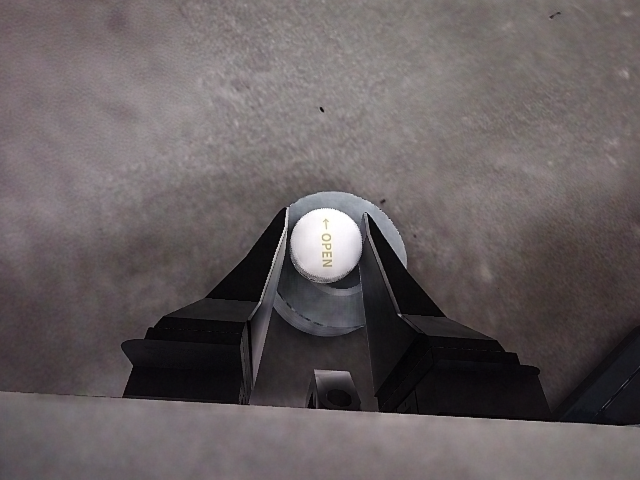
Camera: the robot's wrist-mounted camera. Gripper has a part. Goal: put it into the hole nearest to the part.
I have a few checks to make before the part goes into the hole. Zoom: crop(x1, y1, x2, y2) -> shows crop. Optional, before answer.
crop(220, 170, 390, 340)
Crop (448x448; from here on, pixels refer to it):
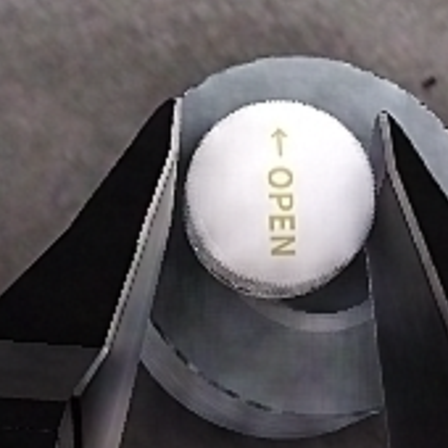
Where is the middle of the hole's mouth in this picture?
(314, 224)
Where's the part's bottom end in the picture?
(272, 210)
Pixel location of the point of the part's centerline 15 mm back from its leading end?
(283, 191)
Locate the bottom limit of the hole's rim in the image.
(316, 313)
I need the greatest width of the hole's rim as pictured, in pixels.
182 px
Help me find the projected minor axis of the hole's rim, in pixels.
166 px
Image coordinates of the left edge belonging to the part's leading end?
(183, 206)
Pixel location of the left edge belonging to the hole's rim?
(225, 219)
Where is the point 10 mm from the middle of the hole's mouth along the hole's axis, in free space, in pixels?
(329, 206)
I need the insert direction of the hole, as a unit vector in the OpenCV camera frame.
[-0.19, 0.34, 0.92]
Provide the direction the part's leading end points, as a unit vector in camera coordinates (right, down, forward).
[-0.10, 0.22, 0.97]
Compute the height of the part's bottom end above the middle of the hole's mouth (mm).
5.8 mm
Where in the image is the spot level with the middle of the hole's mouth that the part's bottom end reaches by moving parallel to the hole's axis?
(265, 220)
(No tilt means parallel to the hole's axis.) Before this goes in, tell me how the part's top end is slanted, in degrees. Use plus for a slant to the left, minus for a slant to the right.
+5°
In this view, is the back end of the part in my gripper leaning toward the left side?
Yes
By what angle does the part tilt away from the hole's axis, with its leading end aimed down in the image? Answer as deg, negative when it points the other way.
-8
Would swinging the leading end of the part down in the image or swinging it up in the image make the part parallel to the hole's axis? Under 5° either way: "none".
Down
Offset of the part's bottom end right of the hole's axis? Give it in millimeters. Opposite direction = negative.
-8.8
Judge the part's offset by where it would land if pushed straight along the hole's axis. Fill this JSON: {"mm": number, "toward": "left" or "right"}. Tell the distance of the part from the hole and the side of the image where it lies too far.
{"mm": 8.8, "toward": "left"}
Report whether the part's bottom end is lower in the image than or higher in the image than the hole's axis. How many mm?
Higher, 0.2 mm
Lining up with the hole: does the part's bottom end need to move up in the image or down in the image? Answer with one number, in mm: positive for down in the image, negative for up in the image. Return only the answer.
0.2
